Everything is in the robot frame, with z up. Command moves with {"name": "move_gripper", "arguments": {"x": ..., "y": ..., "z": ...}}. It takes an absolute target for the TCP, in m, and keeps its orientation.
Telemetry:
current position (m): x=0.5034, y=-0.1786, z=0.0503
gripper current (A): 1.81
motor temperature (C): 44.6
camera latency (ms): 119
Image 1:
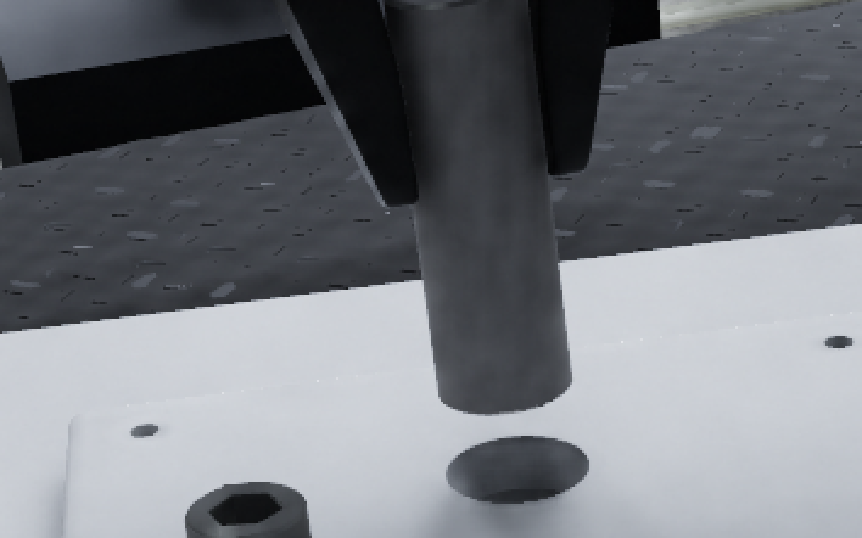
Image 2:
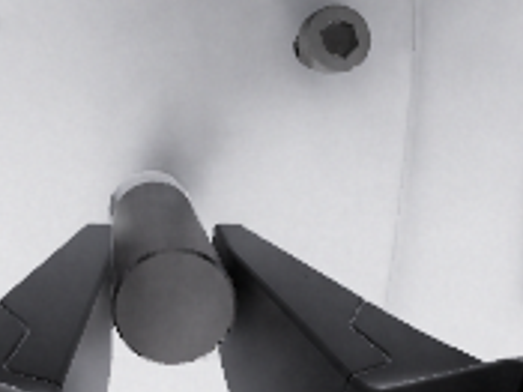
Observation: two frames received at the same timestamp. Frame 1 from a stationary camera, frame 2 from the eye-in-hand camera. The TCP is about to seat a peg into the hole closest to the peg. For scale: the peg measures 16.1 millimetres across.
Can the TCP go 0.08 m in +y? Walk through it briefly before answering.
Now at x=0.5034, y=-0.1786, z=0.0503
Move by x=0.0000, y=0.0800, z=0.0000
x: 0.5034 + 0.0000 = 0.5034
y: -0.1786 + 0.0800 = -0.0986
z: 0.0503 + 0.0000 = 0.0503
So: {"name": "move_gripper", "arguments": {"x": 0.5034, "y": -0.0986, "z": 0.0503}}
